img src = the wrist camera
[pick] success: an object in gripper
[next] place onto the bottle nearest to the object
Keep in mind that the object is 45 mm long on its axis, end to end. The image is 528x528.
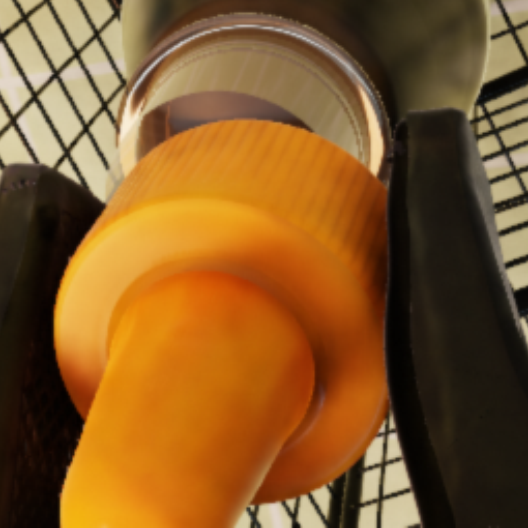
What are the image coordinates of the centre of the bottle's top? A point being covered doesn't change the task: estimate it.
(245, 159)

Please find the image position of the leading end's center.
(258, 268)

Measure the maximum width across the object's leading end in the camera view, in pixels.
323

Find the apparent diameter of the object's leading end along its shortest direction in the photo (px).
283

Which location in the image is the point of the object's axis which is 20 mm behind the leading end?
(210, 370)

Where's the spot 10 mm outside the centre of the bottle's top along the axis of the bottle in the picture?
(230, 193)

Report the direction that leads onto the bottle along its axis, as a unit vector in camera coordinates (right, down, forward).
[0.22, -0.32, 0.92]

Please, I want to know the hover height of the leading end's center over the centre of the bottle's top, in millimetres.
19.9

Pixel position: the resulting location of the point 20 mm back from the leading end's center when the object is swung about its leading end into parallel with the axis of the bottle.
(222, 374)

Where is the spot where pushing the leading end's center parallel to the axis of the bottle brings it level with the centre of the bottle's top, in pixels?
(284, 191)

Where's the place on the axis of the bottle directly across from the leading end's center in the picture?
(213, 231)

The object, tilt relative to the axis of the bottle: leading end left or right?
right

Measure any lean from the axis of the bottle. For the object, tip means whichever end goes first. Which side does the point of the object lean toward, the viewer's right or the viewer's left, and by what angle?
The viewer's right, 3°

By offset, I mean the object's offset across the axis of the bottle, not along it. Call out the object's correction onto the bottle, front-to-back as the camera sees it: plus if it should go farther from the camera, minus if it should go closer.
-2.0 mm

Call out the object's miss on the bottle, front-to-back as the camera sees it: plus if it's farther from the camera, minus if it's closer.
+2.0 mm

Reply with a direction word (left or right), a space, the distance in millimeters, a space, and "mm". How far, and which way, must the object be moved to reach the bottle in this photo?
left 5.3 mm

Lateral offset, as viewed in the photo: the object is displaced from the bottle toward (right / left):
Right

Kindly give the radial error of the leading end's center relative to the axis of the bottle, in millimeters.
5.7
